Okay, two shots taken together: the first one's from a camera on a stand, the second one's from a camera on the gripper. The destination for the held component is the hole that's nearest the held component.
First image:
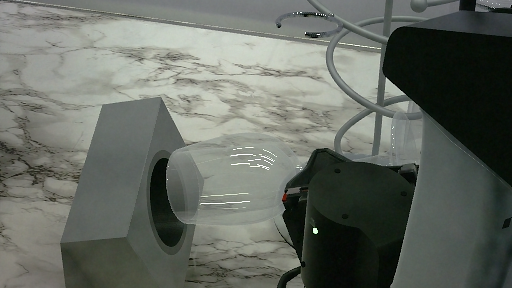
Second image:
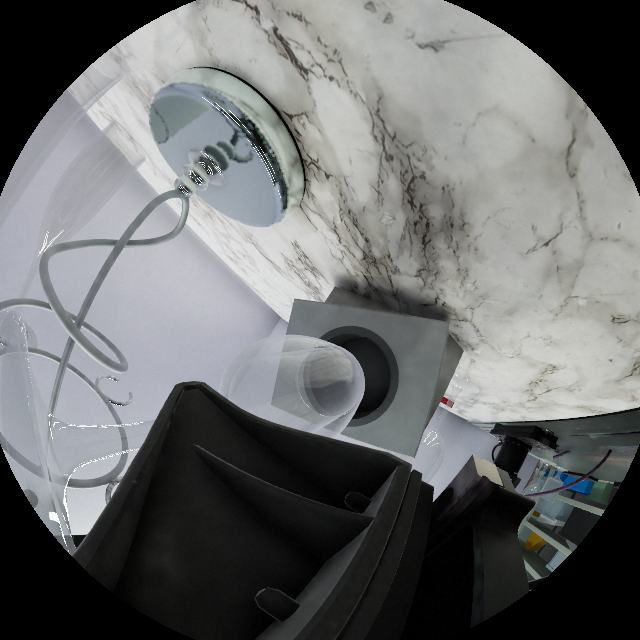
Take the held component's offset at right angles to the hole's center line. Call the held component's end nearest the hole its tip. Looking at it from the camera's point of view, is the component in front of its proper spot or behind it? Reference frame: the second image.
behind
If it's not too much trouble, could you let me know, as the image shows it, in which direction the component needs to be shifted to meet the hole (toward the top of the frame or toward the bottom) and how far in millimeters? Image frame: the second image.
Toward the top of the frame, 2 mm
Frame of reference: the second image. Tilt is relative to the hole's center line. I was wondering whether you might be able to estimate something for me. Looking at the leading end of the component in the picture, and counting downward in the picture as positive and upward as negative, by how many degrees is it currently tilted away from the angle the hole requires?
-5°
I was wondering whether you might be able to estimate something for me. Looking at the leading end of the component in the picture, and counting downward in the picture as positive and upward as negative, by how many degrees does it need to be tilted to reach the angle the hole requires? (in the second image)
+5°
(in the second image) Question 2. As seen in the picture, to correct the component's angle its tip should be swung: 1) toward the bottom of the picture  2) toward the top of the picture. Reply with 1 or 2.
1
